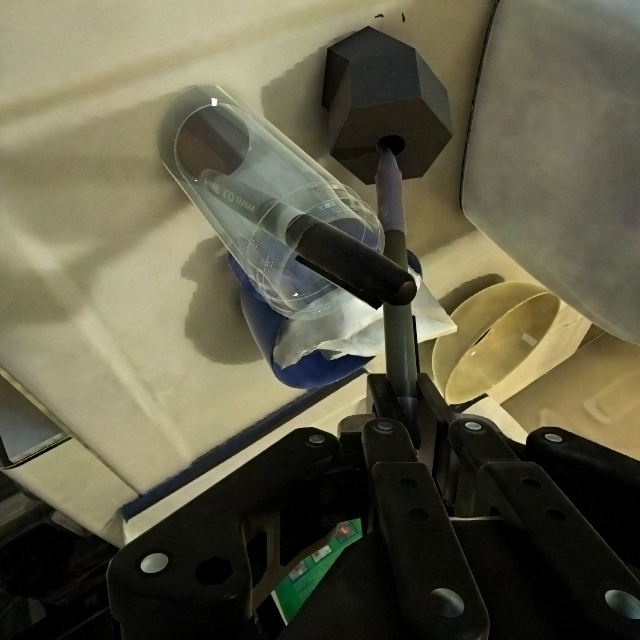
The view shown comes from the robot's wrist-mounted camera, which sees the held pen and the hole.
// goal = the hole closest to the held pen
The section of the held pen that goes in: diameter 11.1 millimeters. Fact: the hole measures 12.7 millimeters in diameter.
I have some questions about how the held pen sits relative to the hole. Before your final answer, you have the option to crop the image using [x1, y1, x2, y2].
[320, 110, 430, 220]
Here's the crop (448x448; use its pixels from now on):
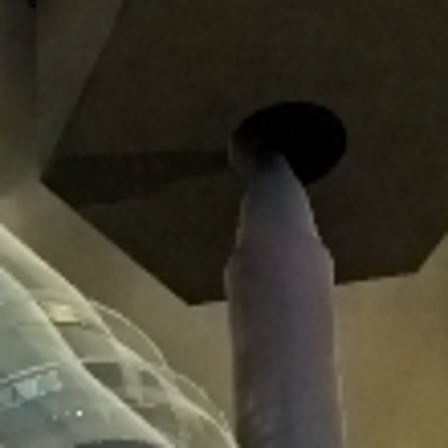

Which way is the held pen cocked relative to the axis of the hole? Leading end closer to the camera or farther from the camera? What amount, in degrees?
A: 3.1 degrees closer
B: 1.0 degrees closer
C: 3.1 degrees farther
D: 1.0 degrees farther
C

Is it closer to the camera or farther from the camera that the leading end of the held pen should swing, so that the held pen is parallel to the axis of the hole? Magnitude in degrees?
closer, 3.1 degrees

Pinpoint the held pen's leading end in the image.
[271, 160]

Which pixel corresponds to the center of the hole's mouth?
[287, 146]

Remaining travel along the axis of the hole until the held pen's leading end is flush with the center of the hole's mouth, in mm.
1.8 mm

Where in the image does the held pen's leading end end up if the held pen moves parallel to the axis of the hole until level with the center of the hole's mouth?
[270, 148]

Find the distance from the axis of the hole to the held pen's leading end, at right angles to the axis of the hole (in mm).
1.8 mm
